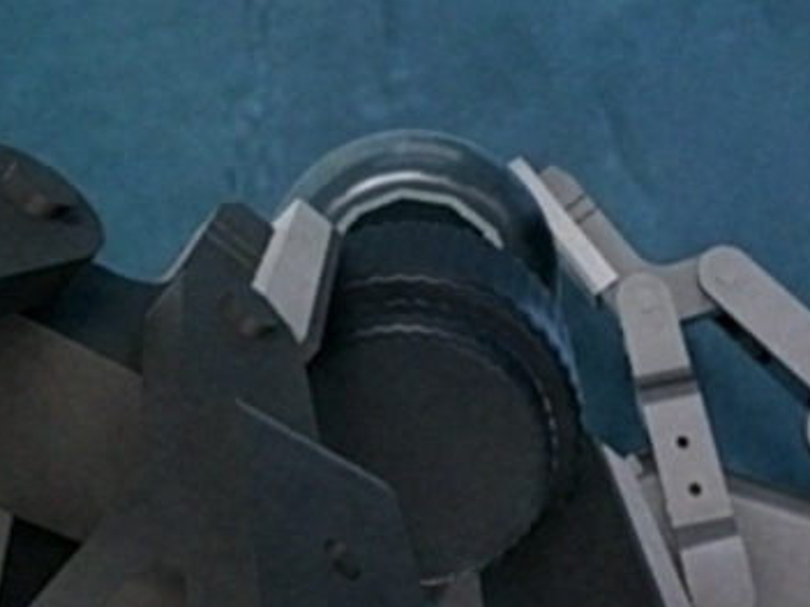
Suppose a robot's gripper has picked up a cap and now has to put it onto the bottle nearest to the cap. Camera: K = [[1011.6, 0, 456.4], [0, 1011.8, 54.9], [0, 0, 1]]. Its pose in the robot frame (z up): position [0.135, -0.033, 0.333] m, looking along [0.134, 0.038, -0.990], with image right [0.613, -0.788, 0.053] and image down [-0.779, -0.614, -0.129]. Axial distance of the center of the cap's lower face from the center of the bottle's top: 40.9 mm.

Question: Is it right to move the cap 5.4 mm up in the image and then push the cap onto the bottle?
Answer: Not yet. Tilt the cap's rear end 4 degrees right and 20 degrees up in the image, pivoting on its leading end. Then make that move, and guide it straight on.

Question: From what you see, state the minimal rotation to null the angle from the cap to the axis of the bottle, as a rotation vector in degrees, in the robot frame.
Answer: [-9, 19, 0]

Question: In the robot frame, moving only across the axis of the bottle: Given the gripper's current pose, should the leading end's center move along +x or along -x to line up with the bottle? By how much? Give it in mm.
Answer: +x, 4.2 mm
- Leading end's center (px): (414, 367)
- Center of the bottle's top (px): (411, 293)
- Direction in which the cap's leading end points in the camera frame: [0.03, -0.22, 0.98]
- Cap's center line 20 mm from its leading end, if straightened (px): (416, 398)
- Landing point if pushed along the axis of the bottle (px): (411, 325)
